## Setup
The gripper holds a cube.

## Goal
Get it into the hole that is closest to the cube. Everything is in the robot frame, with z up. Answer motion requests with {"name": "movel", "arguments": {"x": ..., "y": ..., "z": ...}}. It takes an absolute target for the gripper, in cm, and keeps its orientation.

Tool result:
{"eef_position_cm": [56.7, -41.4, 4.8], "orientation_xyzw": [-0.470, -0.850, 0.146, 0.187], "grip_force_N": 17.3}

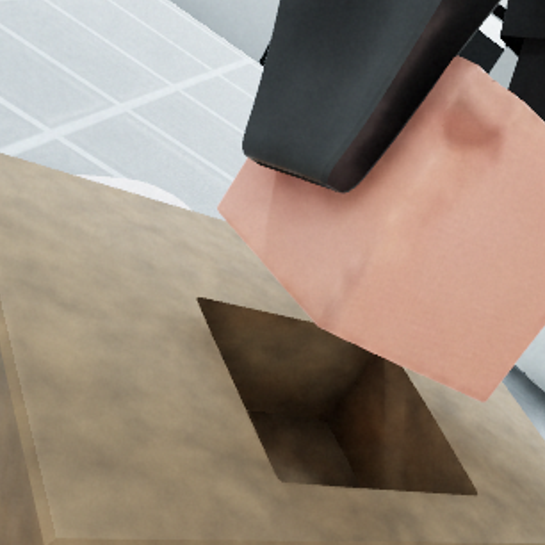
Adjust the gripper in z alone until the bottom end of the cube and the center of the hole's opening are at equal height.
{"name": "movel", "arguments": {"x": 56.7, "y": -41.4, "z": 3.5}}
